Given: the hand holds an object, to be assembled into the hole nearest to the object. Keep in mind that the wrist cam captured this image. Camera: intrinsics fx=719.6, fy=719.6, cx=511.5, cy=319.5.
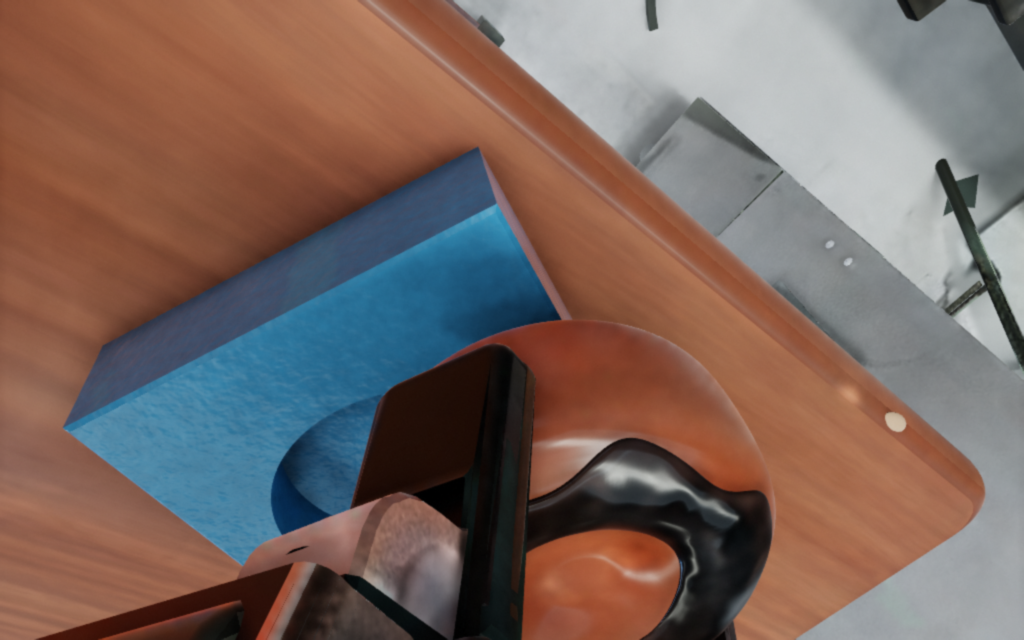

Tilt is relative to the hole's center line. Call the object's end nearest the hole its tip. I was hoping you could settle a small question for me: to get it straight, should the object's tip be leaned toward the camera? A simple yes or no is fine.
Yes

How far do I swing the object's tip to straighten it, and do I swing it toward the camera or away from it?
1.9°, toward the camera

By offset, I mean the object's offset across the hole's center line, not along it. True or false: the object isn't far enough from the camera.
True

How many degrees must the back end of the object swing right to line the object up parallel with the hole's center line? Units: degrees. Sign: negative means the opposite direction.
1.2

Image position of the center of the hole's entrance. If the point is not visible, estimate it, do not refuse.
[420, 498]

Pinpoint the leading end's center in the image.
[552, 461]

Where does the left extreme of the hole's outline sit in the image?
[276, 524]

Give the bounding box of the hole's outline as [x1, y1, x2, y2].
[271, 388, 558, 585]

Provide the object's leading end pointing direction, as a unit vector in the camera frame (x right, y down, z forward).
[-0.14, -0.55, 0.82]

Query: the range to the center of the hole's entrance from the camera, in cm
16.0 cm

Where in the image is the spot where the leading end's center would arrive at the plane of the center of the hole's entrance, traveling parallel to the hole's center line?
[525, 368]

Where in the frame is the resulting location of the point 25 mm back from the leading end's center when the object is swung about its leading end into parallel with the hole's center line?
[589, 594]
